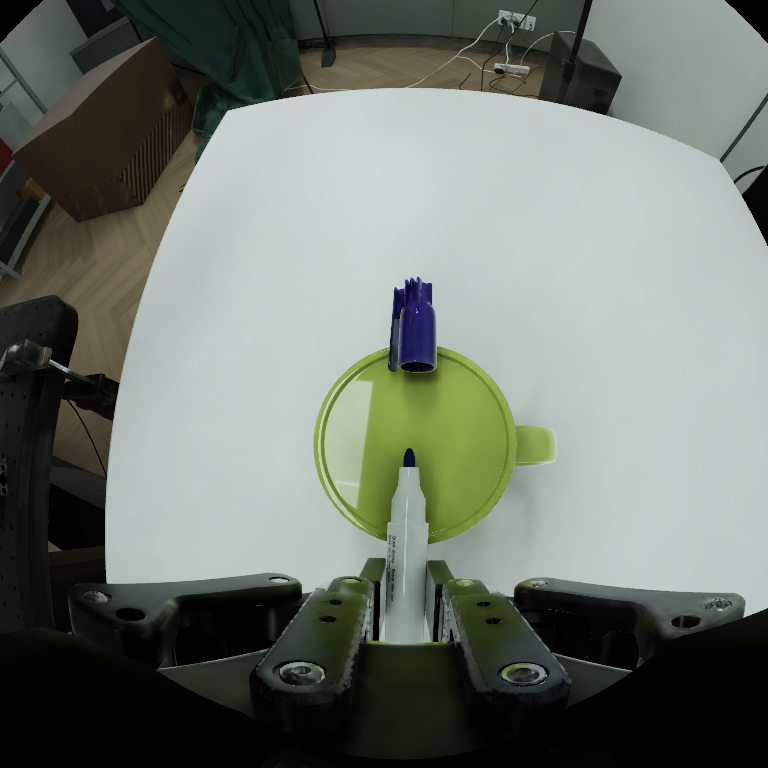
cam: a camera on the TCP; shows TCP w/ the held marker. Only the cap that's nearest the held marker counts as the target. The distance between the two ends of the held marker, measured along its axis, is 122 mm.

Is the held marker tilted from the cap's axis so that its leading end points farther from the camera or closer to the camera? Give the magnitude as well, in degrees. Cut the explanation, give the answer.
1° farther
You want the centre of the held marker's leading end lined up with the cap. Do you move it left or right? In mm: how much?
2 mm right
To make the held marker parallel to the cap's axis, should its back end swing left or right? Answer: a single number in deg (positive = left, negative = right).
2
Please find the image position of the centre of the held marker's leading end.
(409, 447)
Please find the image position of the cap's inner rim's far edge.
(416, 372)
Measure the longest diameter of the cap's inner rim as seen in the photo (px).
33
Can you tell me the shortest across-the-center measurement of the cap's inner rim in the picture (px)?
10
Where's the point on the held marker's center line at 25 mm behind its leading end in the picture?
(408, 514)
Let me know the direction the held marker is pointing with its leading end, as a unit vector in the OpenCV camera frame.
[0.03, -0.96, 0.28]
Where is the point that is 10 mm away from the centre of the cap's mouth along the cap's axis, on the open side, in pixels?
(416, 391)
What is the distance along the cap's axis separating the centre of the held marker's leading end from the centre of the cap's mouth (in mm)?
32
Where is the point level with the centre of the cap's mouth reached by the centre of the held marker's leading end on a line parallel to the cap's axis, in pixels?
(412, 367)
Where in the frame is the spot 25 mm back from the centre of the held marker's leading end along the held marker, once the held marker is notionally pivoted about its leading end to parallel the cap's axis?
(406, 513)
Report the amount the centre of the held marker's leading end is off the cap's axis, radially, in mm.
2
